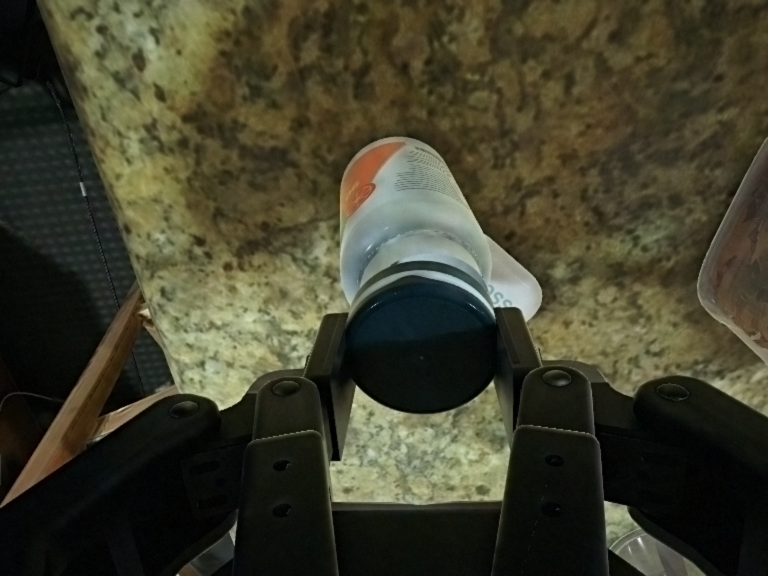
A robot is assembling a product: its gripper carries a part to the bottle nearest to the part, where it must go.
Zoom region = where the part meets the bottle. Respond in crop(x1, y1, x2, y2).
crop(310, 140, 600, 430)
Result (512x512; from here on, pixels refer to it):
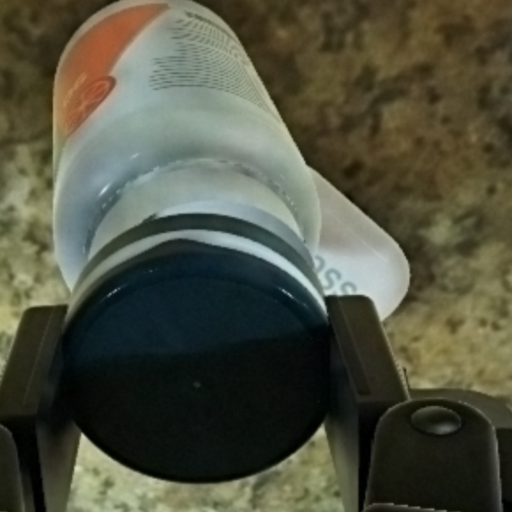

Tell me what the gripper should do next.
Swing the part's tail end 6° right, pivoting on its leading end. Shift the part 0.002 m right and 0.003 m farther from the camera. Then guide it straight on.

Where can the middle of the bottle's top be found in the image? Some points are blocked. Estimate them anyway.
(205, 303)

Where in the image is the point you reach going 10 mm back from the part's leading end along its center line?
(197, 365)

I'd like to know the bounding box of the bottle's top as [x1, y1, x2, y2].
[90, 201, 318, 395]

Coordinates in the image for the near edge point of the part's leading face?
(172, 213)

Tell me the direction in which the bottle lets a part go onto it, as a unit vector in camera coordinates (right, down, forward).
[-0.06, -0.50, 0.86]

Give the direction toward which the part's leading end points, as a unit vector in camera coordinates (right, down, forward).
[0.06, -0.50, 0.87]

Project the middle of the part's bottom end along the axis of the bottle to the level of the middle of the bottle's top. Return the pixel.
(189, 290)
